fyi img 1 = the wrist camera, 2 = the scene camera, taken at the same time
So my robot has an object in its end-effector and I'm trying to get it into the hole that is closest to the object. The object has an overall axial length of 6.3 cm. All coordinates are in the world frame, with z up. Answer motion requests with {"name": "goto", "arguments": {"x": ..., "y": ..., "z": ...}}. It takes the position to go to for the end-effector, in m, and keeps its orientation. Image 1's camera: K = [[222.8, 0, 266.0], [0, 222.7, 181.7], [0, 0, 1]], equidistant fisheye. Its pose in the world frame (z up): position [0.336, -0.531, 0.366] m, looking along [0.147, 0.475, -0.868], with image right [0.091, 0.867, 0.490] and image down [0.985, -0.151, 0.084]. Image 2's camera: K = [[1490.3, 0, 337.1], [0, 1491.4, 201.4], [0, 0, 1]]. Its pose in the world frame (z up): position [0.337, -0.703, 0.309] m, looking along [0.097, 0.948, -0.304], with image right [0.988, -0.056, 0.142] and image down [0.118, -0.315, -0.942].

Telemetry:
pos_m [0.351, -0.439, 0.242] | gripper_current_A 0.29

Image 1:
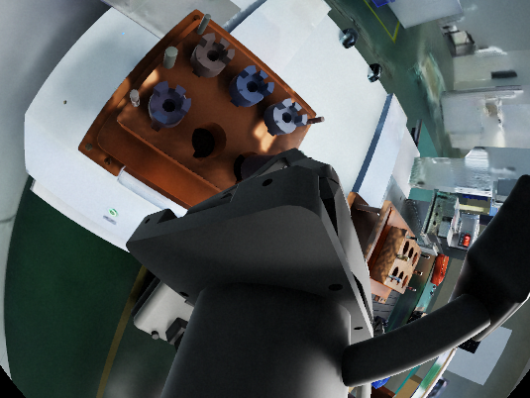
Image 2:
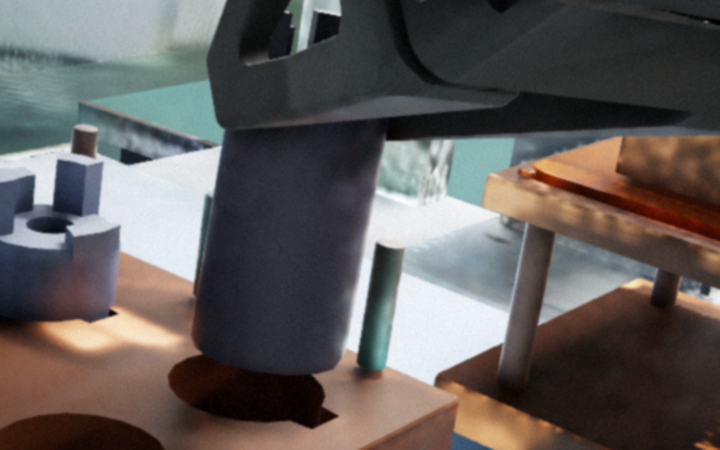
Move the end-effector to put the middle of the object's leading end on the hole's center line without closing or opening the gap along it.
{"name": "goto", "arguments": {"x": 0.350, "y": -0.442, "z": 0.242}}
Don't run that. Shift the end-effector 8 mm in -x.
{"name": "goto", "arguments": {"x": 0.343, "y": -0.439, "z": 0.242}}
